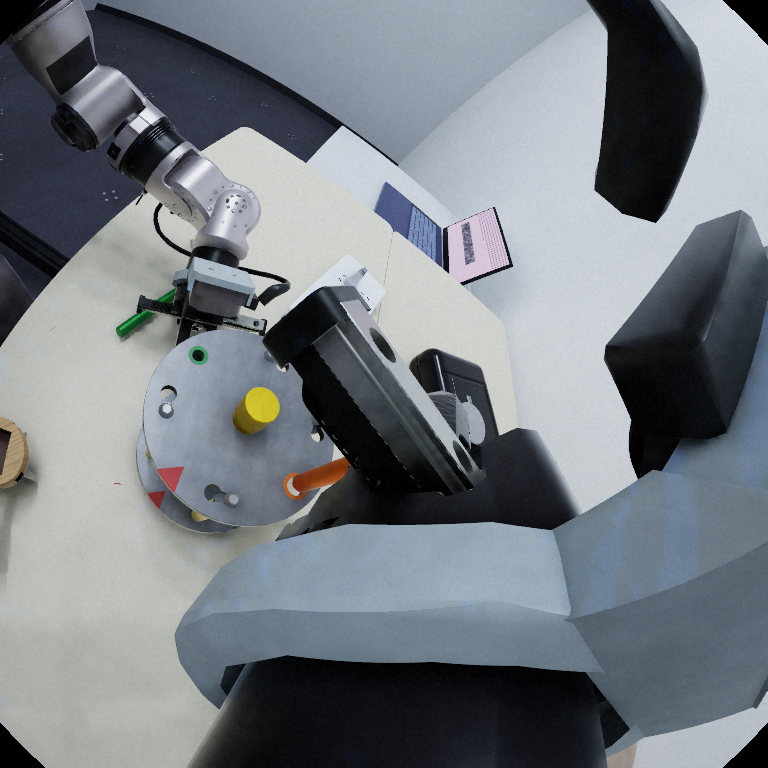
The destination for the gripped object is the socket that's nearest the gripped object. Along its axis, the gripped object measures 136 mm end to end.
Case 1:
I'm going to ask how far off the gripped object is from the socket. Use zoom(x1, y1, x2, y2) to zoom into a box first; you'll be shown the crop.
zoom(250, 430, 350, 530)
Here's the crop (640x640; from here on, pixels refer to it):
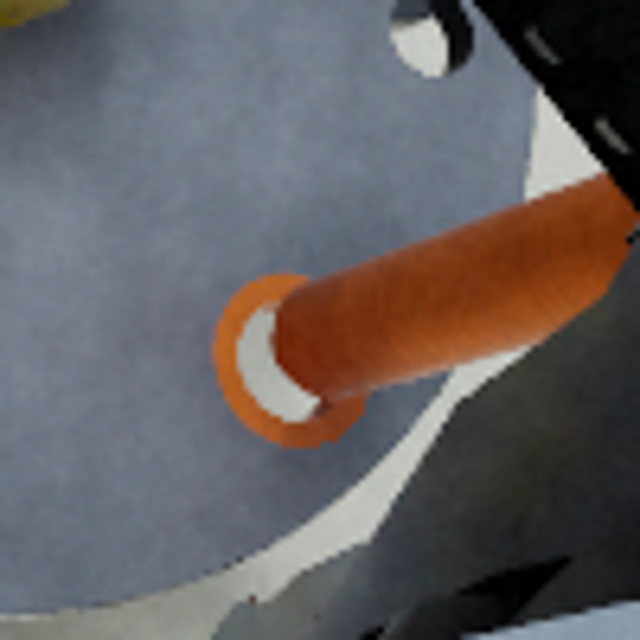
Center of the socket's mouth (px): (294, 360)
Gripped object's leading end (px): (308, 345)
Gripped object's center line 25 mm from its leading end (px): (430, 306)
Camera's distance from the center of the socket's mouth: 23.3 cm
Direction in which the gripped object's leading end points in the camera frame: [-0.64, 0.37, 0.68]
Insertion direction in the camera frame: [-0.64, 0.40, 0.66]
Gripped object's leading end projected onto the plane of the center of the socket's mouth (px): (294, 350)
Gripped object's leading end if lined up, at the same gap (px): (308, 354)
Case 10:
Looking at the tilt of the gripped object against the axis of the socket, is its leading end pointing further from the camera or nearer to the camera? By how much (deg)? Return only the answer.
1° further
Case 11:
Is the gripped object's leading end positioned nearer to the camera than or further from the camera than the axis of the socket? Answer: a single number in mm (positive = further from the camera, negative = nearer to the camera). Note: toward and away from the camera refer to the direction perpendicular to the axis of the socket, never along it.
0.4
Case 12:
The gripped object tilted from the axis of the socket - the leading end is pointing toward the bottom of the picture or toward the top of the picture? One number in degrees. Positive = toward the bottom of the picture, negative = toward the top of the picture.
-2
